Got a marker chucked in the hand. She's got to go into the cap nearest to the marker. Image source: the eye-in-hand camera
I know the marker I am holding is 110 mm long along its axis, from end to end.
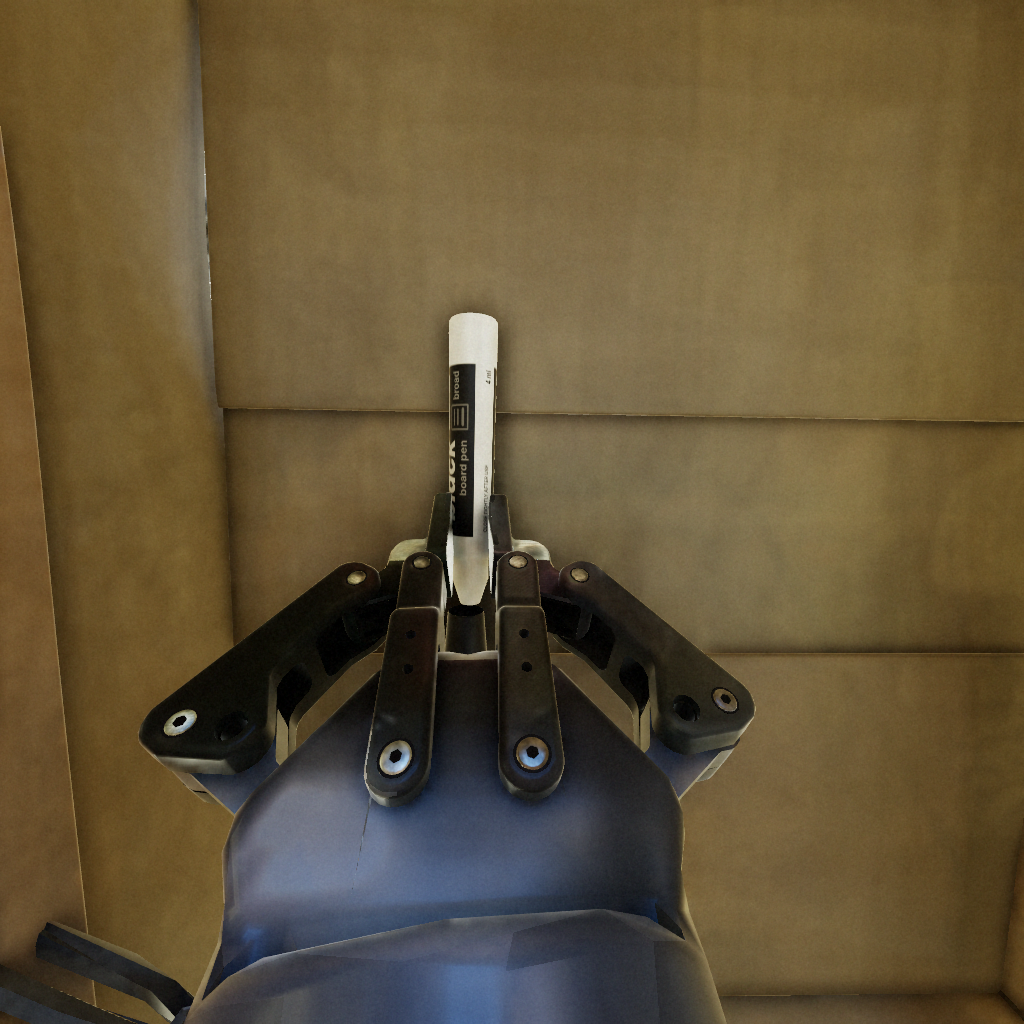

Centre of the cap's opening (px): (466, 611)
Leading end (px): (470, 601)
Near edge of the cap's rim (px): (465, 617)
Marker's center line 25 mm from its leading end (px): (470, 541)
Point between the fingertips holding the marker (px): (470, 512)
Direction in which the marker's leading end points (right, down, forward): [-0.02, 0.99, 0.12]
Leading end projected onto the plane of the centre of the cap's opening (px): (470, 613)
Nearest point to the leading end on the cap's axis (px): (466, 600)
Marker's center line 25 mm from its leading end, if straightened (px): (470, 541)

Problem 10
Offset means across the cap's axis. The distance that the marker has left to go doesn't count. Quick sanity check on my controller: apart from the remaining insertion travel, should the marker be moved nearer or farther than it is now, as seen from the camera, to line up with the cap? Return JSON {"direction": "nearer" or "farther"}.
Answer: {"direction": "farther"}

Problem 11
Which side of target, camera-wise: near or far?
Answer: Near.
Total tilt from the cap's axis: 1 deg
